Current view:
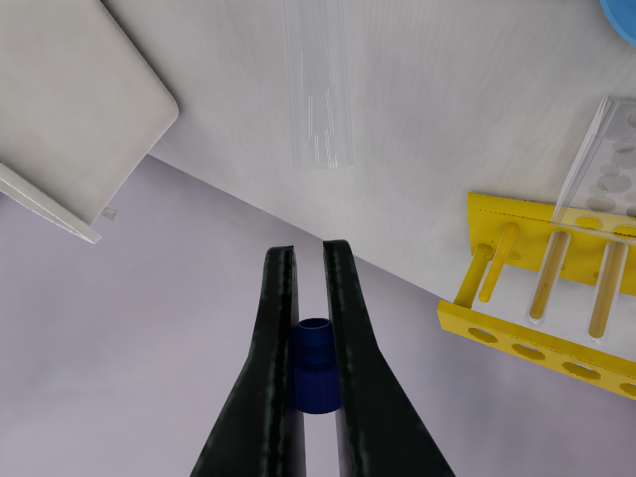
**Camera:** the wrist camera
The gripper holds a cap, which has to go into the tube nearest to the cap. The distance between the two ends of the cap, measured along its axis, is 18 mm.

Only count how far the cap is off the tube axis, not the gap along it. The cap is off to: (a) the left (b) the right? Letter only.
a

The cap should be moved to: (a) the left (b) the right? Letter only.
b

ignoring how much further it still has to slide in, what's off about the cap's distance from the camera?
it's too far

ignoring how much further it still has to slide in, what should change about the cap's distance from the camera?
make it closer
